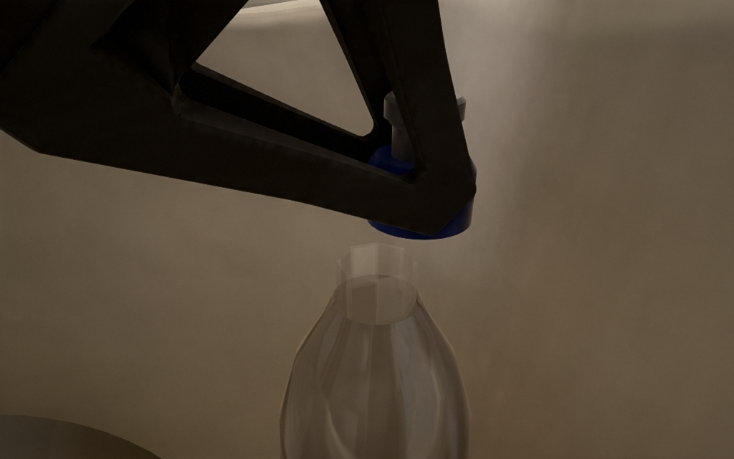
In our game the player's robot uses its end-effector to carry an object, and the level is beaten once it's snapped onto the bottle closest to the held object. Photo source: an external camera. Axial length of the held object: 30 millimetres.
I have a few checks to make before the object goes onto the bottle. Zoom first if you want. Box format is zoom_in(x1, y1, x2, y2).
zoom_in(260, 110, 510, 360)
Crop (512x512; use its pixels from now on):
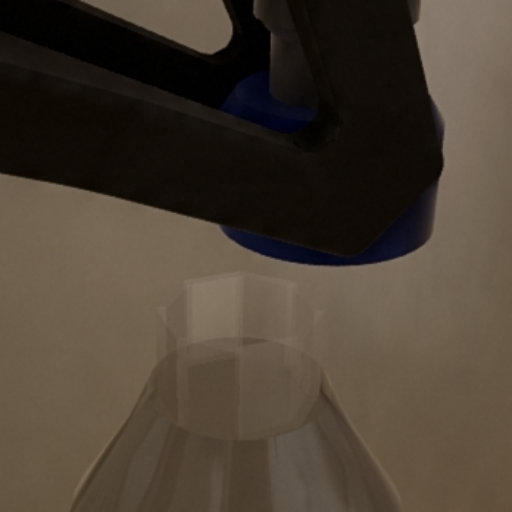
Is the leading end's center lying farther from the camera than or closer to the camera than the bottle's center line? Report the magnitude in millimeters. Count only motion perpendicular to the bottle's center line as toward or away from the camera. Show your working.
Leading end at [324, 217], bottle at [240, 309]
Gap along the axis ≈ 12.0 mm
Pushed straight on, it lands at [319, 303]
Its miss has a component of 9.1 px farther from the camera
Scale that way ≈ 3.81 px/mm
Offset = 9.1 / 3.81 = 2.4 mm
Final answer: Farther, 2.4 mm
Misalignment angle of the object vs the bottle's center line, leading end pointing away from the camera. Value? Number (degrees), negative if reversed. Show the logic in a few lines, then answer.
Leading end at [324, 217]
10 mm back along its center line: [328, 140]
If it were straight, that would be at [328, 140]
The difference has a component of 0.3 px closer to the camera
At about 2.83 px/mm, that's 0.3 / 2.83 = 0.1 mm
Its top leans asin(0.1 / 10) = 1° that way, so its leading end points farther from the camera
Final answer: +1
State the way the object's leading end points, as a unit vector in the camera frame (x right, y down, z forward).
[-0.01, 0.90, 0.44]
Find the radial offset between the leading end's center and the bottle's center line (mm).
10.3 mm
